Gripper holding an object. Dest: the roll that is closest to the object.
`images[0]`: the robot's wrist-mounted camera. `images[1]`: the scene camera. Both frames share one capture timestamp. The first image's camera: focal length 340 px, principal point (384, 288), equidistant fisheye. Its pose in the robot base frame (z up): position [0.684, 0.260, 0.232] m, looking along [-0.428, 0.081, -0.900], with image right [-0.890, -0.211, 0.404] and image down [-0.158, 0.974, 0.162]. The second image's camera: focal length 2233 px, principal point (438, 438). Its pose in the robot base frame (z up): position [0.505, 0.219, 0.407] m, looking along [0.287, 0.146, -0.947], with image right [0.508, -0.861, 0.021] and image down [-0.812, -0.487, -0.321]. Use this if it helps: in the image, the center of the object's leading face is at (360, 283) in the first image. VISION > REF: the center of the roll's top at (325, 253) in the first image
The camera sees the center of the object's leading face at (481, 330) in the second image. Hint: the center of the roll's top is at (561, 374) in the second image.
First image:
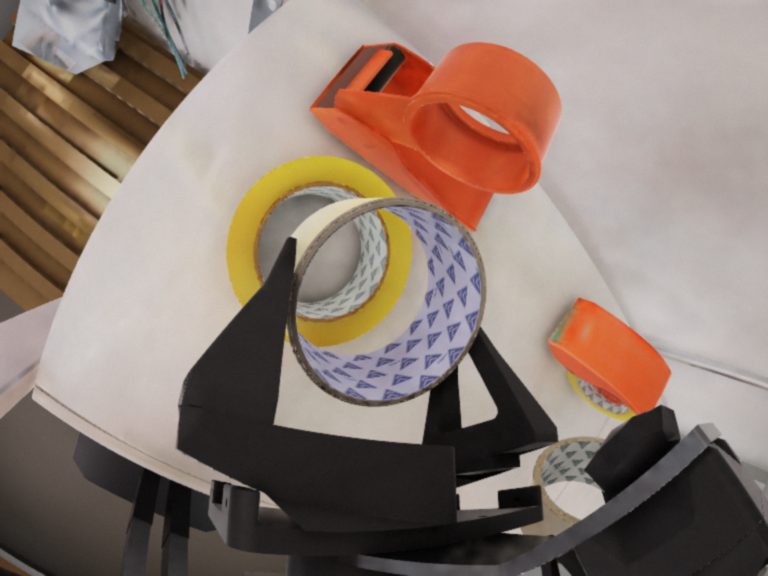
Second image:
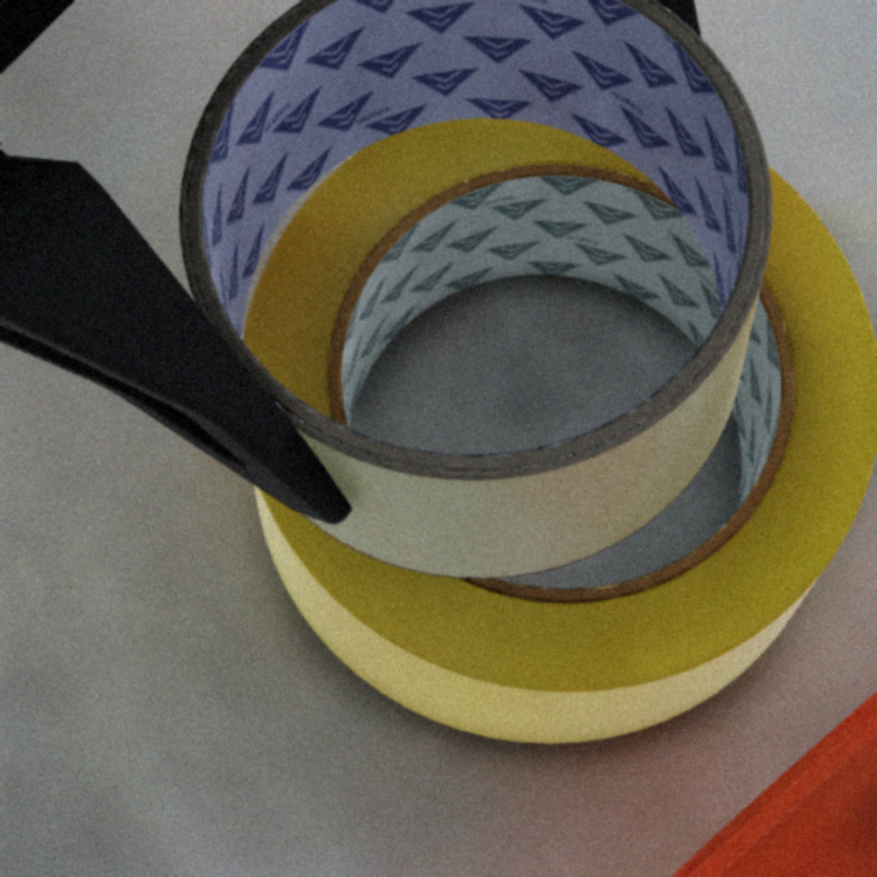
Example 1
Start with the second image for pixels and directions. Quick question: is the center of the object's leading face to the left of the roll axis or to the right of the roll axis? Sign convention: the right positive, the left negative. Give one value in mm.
-14
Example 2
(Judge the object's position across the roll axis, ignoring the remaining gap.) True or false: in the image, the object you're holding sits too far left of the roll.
True
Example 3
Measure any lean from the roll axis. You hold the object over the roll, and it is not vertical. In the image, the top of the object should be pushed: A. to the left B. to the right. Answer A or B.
B
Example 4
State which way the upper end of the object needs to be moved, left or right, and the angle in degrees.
Right, 3.8 degrees
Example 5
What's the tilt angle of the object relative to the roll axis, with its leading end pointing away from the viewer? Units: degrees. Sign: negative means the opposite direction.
-1.8
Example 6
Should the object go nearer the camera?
No
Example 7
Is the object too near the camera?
Yes
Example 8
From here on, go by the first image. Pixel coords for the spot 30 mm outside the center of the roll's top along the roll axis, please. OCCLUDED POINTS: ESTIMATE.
(340, 257)
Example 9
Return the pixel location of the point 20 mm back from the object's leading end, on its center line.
(374, 293)
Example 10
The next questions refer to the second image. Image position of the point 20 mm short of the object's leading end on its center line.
(478, 276)
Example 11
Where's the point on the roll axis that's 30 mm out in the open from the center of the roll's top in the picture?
(575, 309)
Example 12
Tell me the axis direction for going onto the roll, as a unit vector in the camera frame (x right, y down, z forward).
[-0.02, 0.32, 0.95]
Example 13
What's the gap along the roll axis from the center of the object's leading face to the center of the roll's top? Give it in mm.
33 mm
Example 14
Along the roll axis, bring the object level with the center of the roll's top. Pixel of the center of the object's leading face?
(473, 400)
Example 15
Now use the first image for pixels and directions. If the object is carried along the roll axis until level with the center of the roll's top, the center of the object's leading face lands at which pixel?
(341, 275)
